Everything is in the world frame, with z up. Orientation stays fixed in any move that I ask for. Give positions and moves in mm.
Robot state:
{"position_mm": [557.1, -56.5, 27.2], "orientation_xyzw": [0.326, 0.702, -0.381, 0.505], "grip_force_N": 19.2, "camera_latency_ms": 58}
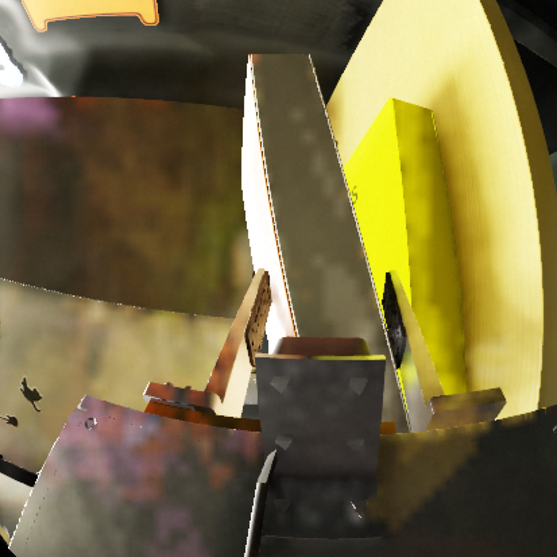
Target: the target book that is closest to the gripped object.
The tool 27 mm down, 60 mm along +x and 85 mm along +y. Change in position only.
[60.0, 85.0, -27.0]
